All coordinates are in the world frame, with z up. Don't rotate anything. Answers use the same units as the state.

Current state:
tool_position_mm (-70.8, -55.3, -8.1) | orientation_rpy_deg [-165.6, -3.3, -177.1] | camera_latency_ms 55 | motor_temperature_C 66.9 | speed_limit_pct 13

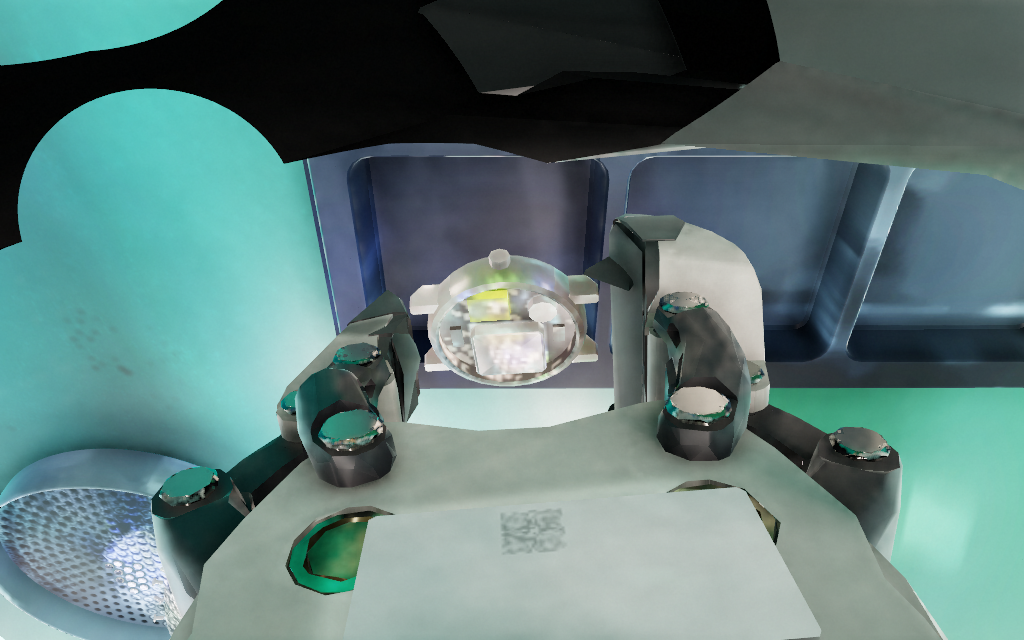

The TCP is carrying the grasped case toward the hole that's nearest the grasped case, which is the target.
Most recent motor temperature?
66.9 C

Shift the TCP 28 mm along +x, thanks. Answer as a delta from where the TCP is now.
(28.0, 0.0, 0.0)

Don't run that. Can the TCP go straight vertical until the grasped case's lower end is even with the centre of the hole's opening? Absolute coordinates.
(-70.8, -55.3, -25.2)
